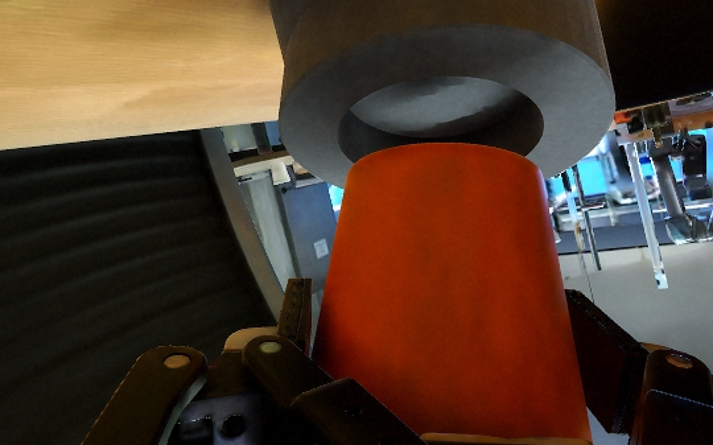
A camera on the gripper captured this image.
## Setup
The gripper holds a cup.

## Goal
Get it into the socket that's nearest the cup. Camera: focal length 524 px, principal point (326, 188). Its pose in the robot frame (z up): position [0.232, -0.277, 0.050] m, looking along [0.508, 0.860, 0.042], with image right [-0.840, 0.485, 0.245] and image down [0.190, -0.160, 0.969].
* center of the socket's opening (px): (436, 139)
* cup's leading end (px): (441, 169)
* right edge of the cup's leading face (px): (536, 169)
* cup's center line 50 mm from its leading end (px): (439, 340)
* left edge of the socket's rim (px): (338, 144)
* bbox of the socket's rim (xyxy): [337, 76, 544, 183]
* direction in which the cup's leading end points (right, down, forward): [0.07, -0.97, 0.24]
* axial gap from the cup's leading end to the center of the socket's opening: 15.4 mm
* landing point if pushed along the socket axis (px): (439, 126)
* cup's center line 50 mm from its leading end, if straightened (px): (448, 338)
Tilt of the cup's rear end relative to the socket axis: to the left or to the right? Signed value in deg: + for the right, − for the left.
-3
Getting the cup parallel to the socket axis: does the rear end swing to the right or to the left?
right
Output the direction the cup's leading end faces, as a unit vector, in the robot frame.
[-0.12, 0.39, -0.91]
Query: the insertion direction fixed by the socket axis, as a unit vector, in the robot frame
[0.00, 0.55, -0.84]
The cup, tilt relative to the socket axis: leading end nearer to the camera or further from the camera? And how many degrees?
nearer, 11°
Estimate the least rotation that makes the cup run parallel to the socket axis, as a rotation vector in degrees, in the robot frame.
[10, -6, -4]
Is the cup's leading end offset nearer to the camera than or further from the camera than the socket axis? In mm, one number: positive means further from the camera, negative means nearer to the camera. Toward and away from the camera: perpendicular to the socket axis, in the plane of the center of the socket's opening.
-7.6
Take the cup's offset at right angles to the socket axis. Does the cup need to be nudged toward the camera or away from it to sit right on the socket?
Away from it
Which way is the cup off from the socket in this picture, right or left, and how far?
Right, 1.0 mm
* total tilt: 12°
